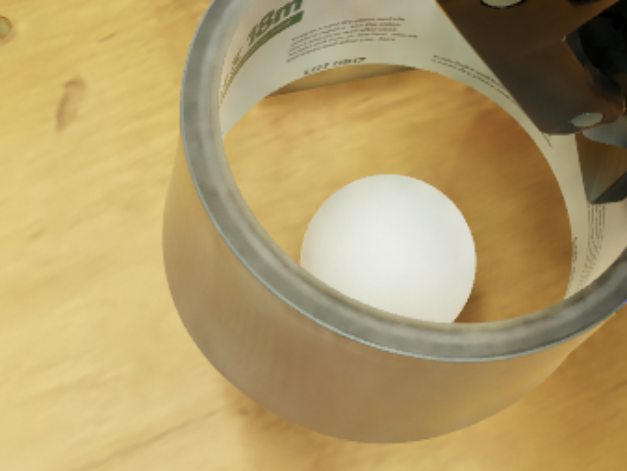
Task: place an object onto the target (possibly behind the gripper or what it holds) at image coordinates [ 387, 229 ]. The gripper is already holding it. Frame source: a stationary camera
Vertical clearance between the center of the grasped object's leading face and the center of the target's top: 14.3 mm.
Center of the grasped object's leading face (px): (386, 223)
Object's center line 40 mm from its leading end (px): (430, 128)
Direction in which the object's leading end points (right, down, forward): [-0.24, 0.49, 0.84]
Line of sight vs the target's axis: 22°
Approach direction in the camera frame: [-0.04, 0.46, 0.89]
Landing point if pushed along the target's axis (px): (387, 249)
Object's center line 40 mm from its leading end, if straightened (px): (385, 136)
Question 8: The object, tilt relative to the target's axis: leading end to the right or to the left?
Left
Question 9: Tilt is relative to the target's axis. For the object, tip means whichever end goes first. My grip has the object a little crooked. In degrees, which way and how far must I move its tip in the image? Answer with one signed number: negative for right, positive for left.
-12°
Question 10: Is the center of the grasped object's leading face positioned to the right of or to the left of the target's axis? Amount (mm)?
Left, 0.2 mm
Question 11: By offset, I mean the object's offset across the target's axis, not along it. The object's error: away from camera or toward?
Toward the camera.
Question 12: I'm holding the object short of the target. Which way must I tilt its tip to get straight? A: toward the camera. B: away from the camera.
B
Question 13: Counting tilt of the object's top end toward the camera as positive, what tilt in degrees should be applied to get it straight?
3°
